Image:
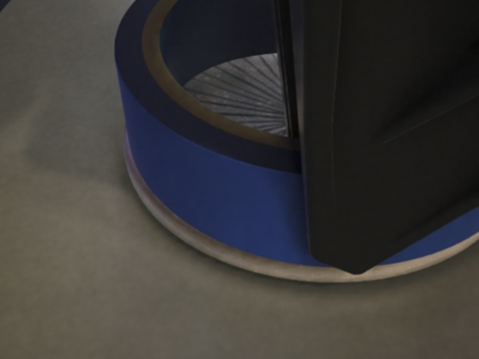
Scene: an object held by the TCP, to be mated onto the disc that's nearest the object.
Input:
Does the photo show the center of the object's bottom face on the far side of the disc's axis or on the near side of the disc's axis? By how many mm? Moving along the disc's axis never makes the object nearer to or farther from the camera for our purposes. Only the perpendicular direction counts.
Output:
9.2 mm to the near side

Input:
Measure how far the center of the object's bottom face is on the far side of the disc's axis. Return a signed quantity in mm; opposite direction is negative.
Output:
-9.2

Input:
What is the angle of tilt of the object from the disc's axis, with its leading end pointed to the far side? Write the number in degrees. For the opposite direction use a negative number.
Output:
1

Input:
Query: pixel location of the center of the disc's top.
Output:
[314, 117]

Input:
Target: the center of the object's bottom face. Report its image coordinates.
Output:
[315, 113]

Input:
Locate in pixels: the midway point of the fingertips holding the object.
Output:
[324, 235]

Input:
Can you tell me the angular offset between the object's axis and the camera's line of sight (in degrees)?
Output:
53

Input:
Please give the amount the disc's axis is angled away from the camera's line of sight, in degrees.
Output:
53

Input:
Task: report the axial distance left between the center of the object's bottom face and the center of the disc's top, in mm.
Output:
8.0

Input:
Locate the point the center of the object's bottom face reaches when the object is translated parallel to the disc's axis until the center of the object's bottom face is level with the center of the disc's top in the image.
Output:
[314, 138]
